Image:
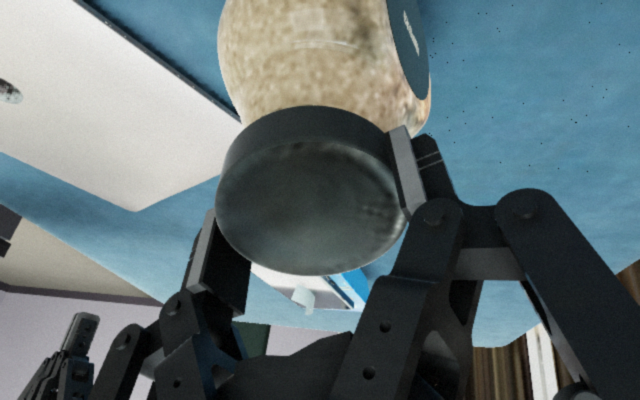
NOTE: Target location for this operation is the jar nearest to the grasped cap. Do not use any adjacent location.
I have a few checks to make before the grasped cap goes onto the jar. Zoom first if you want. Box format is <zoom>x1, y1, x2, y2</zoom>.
<zoom>160, 60, 420, 320</zoom>
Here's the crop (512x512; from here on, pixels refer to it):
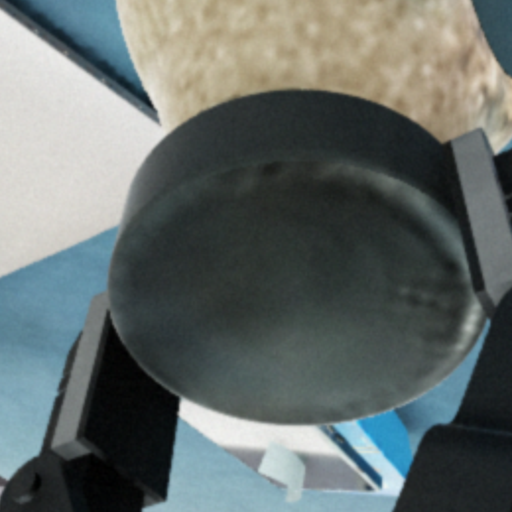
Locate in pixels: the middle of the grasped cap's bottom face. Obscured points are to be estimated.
(300, 242)
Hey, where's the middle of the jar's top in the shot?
(310, 183)
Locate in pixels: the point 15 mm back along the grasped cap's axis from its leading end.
(300, 299)
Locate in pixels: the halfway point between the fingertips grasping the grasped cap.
(299, 251)
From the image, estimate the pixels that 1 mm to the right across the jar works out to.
5.1
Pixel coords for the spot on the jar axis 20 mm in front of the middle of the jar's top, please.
(296, 272)
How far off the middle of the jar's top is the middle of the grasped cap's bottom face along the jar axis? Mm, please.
13.5 mm
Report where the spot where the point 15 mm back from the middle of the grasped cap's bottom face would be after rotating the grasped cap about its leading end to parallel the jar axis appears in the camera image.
(289, 314)
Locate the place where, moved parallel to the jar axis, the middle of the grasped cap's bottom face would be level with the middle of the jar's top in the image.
(309, 184)
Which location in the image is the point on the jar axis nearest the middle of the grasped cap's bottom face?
(301, 242)
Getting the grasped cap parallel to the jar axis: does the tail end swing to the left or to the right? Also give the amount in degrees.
left, 6°
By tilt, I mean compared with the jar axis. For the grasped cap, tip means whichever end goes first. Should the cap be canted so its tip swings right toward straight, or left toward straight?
Right
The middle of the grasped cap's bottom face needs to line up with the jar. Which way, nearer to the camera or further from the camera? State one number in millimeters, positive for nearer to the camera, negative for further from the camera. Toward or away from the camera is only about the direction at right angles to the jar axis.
0.3
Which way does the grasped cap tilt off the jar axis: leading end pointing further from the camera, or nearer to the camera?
further
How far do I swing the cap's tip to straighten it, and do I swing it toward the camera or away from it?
18°, toward the camera
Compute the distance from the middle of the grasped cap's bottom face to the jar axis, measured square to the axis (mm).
0.3 mm
